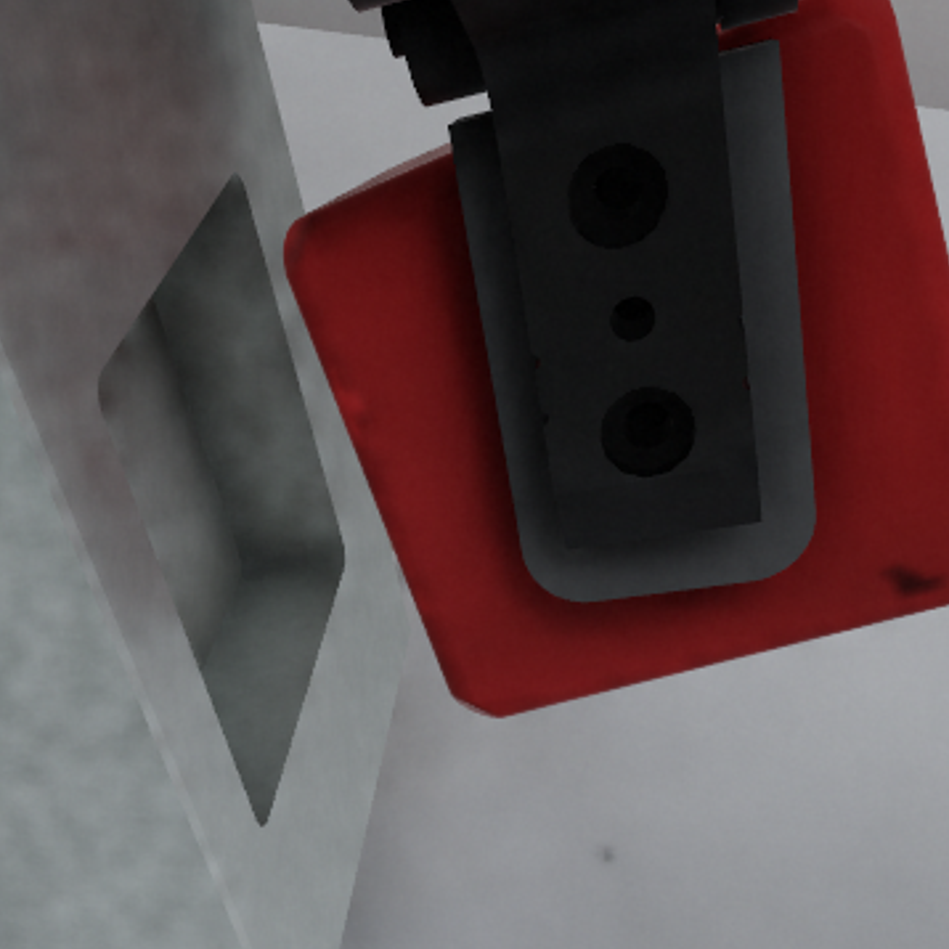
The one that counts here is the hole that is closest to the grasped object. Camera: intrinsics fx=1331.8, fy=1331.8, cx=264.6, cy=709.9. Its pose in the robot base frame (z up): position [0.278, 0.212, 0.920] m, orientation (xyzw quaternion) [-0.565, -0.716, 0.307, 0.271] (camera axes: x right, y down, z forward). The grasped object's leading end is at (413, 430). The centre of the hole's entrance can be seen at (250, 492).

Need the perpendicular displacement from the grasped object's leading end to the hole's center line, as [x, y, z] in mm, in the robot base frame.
[1.6, 1.2, -3.5]
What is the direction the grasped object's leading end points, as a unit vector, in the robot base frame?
[0.05, -0.87, -0.48]
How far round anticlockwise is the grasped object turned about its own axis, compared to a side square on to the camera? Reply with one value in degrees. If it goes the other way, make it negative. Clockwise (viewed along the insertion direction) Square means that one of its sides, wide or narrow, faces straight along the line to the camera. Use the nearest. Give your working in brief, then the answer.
Across its leading end, its midline runs from (328, 202) to (489, 633)
Square to the camera, that would run from (339, 201) to (482, 646)
So it's rolled about 11° anticlockwise
Answer: 11
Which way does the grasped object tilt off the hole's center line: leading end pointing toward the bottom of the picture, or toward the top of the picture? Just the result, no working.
down
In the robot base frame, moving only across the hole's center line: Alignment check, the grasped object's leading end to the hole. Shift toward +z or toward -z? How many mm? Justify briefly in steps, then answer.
Move toward the bottom of the picture ≈ 4.0 mm, along [0.47, 0.28, -0.84]
Move further from the camera ≈ 0.3 mm, along [-0.88, 0.15, -0.44]
z: 4.0 × -0.84 + 0.3 × -0.44 = -3.5 mm
Answer: -z, 3.5 mm
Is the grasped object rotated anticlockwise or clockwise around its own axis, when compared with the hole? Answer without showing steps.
clockwise
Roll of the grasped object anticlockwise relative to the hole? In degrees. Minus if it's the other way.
-13
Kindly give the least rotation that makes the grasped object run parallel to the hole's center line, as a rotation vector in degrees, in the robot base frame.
[-11, 1, -3]
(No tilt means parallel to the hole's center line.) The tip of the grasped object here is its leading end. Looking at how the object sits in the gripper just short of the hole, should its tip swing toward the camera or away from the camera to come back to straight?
Its tip should swing 2° toward the camera.
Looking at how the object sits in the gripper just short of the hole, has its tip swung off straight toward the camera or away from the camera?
Its tip has swung 2° away from the camera.
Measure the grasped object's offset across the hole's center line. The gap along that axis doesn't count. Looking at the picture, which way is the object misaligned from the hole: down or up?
Up
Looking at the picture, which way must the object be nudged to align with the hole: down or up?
Down
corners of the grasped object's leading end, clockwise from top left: (263, 237), (375, 176), (512, 556), (459, 734)
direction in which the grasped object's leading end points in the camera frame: [-0.88, 0.24, 0.40]
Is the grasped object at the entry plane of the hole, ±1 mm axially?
no
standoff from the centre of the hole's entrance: 18.5 mm
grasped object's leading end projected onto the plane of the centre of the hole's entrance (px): (244, 454)
